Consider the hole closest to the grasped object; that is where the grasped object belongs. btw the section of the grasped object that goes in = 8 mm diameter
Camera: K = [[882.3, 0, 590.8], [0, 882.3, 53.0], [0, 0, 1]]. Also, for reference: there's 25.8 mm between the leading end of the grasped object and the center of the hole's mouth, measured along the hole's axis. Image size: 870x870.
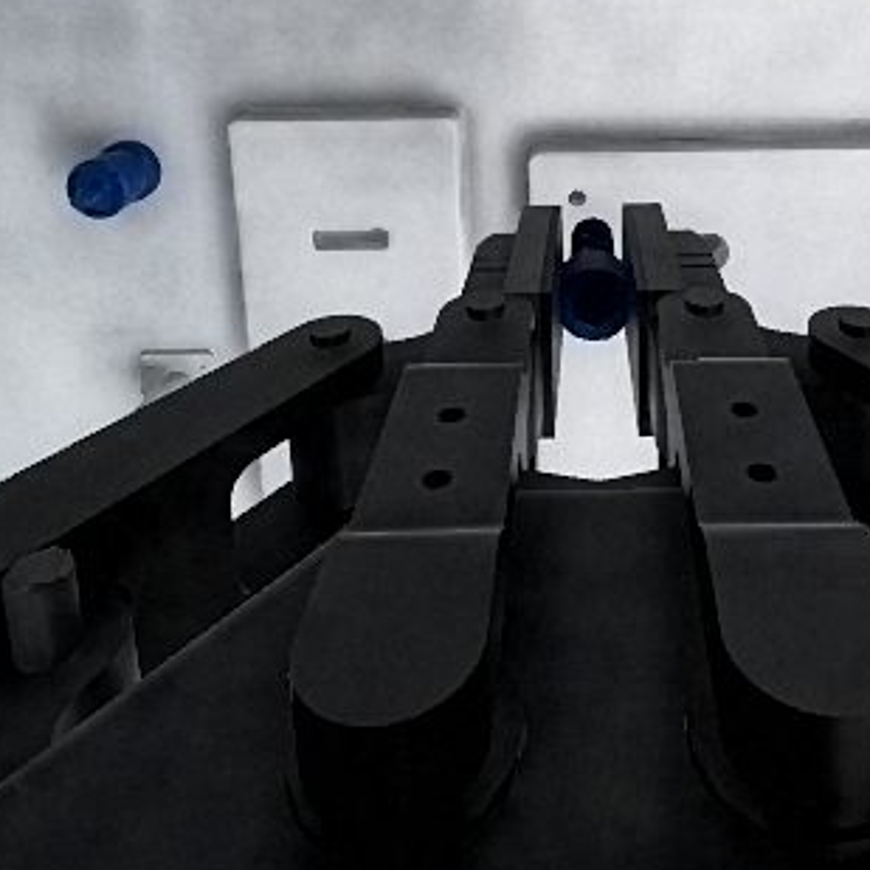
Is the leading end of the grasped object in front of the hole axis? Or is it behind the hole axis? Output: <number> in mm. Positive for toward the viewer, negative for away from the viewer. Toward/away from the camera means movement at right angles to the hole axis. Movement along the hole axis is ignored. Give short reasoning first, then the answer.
Leading end at x=592, y=237, hole at x=708, y=252
Gap along the axis ≈ 25.8 mm
Pushed straight in, it lands at x=592, y=192
Its miss has a component of 78.7 px toward the viewer
Scale that way ≈ 4.31 px/mm
Offset = 78.7 / 4.31 = 18.3 mm
Final answer: 18.3

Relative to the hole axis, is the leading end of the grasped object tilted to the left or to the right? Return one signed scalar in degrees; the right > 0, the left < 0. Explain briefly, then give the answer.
Leading end at x=592, y=237
20 mm back along its center line: x=593, y=283
If it were straight, that would be at x=591, y=282
The difference has a component of 1.5 px to the right
At about 5.94 px/mm, that's 1.5 / 5.94 = 0.3 mm
Its back end leans asin(0.3 / 20) = 1° that way, so its leading end points to the left
Final answer: -1

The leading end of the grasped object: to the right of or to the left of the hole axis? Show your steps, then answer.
Leading end at x=592, y=237, hole at x=708, y=252
Gap along the axis ≈ 25.8 mm
Pushed straight in, it lands at x=592, y=192
Its miss has a component of 104.3 px to the left
Scale that way ≈ 4.54 px/mm
Offset = 104.3 / 4.54 = 23.0 mm
Final answer: left
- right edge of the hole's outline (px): x=728, y=249
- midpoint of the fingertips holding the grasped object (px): x=593, y=273
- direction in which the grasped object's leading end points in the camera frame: [-0.01, -0.18, 0.98]
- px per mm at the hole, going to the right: 4.5
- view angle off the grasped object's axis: 22 degrees
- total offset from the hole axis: 29.4 mm
